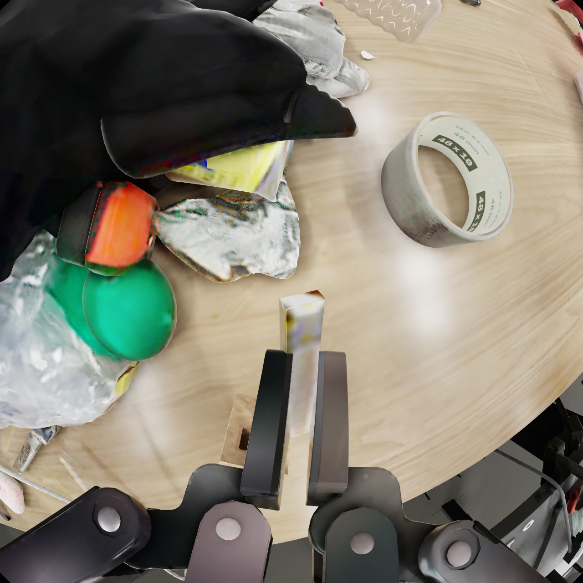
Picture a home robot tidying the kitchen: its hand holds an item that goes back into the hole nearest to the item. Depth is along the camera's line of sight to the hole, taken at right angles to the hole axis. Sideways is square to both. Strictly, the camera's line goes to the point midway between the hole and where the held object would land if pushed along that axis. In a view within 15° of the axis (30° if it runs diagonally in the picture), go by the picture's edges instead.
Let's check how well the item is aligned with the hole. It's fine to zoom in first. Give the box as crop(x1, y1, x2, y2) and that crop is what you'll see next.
crop(230, 350, 390, 510)
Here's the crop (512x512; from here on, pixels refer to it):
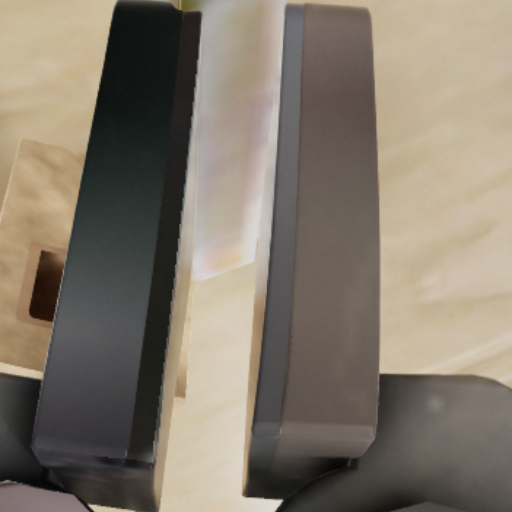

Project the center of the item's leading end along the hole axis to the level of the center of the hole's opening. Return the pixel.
(179, 312)

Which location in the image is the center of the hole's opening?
(95, 296)

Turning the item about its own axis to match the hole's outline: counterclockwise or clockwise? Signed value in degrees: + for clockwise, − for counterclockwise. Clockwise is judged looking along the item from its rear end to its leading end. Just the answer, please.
24

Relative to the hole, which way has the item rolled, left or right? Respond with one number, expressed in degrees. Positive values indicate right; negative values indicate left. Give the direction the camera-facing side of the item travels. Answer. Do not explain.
24

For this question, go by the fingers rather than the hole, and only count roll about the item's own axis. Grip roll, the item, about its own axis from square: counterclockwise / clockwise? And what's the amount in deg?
Counterclockwise, 25 degrees

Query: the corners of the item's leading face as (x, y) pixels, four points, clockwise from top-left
(163, 260), (240, 237), (255, 266), (176, 290)

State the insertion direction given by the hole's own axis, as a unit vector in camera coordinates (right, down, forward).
[-0.26, 0.82, 0.50]

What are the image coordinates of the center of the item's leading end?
(209, 263)

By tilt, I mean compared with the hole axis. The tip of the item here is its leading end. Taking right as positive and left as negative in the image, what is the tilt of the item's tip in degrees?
14°

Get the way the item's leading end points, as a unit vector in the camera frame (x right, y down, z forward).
[-0.01, 0.86, 0.52]

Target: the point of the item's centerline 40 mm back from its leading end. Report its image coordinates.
(218, 15)

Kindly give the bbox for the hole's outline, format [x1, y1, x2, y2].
[27, 249, 159, 342]

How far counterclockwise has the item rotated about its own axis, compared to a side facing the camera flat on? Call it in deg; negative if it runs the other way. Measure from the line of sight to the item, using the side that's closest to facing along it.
23
